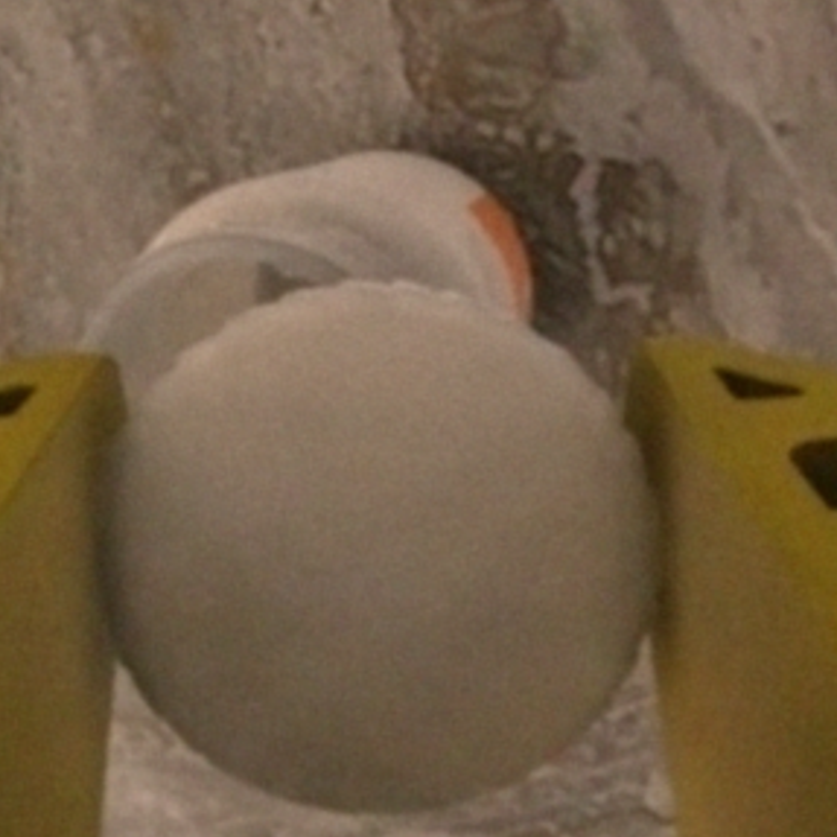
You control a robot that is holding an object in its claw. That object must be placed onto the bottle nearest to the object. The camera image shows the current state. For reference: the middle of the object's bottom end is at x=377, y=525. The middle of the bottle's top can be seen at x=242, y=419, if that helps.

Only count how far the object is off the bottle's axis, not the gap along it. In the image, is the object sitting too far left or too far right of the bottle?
Right

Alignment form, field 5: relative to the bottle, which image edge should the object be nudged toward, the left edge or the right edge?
Left edge

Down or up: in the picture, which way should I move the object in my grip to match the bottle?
up

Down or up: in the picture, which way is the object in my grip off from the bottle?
down

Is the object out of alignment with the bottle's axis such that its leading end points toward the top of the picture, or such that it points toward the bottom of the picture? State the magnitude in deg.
down, 8.6°

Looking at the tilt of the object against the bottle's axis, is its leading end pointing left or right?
left

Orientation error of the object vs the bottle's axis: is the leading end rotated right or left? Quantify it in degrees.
left, 10.4°
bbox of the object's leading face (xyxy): [129, 280, 626, 751]
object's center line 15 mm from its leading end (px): x=376, y=566
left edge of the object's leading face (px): x=127, y=510
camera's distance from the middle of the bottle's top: 11.9 cm

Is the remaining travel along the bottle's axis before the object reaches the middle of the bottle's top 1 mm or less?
no
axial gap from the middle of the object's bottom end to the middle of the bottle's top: 12.1 mm
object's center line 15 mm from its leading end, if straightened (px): x=337, y=593
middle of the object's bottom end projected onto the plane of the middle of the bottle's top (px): x=402, y=481
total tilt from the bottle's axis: 13.6°
